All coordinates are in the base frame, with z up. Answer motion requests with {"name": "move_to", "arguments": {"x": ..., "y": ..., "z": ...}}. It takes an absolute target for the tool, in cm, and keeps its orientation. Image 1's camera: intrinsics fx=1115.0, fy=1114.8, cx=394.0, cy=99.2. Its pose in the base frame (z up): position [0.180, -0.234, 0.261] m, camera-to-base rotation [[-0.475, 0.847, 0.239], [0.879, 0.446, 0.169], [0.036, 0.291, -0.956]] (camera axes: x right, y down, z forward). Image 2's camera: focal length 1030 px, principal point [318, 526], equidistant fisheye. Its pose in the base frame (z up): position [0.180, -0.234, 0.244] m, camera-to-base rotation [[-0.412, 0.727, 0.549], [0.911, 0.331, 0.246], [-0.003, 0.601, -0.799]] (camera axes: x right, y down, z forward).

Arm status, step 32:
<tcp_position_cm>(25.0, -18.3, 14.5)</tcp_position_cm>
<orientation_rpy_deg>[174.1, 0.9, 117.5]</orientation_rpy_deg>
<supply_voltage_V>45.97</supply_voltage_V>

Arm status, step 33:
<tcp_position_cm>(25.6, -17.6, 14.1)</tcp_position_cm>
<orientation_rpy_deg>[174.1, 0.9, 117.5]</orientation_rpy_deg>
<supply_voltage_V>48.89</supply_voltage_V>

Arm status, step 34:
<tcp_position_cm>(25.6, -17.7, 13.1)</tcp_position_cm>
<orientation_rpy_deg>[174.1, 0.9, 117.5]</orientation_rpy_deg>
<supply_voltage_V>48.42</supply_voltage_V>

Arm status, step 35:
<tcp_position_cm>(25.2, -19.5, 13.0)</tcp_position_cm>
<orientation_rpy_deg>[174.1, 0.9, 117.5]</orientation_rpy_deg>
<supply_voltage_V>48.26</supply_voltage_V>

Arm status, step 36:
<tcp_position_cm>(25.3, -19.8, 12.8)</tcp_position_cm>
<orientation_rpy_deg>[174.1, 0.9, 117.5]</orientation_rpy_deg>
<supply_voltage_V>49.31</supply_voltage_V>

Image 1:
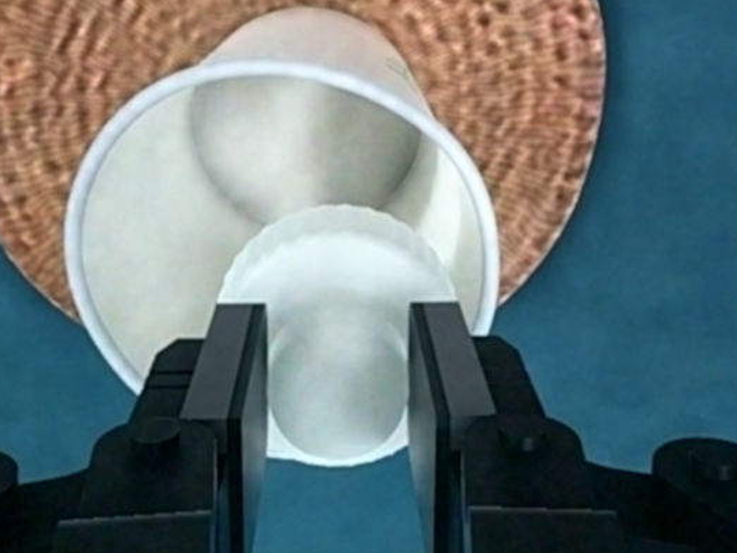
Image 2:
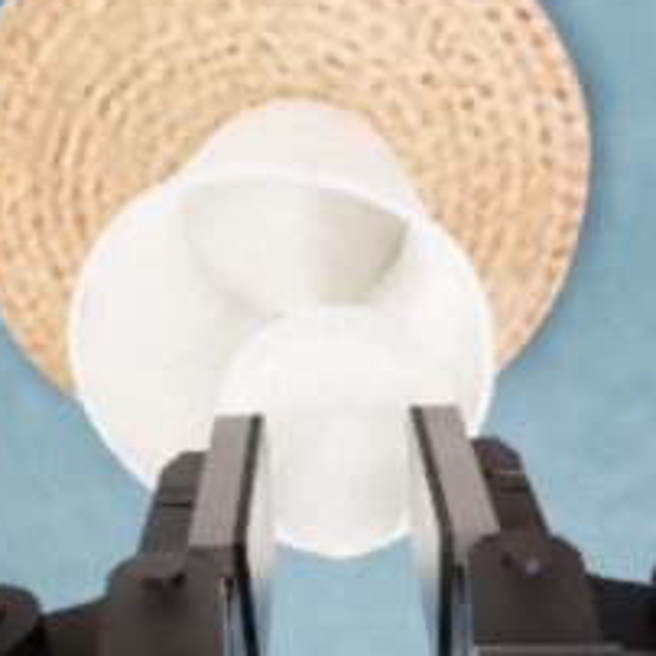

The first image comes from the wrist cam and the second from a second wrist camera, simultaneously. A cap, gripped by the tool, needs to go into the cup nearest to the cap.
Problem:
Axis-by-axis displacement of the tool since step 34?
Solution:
(-0.3, -2.1, -0.3)
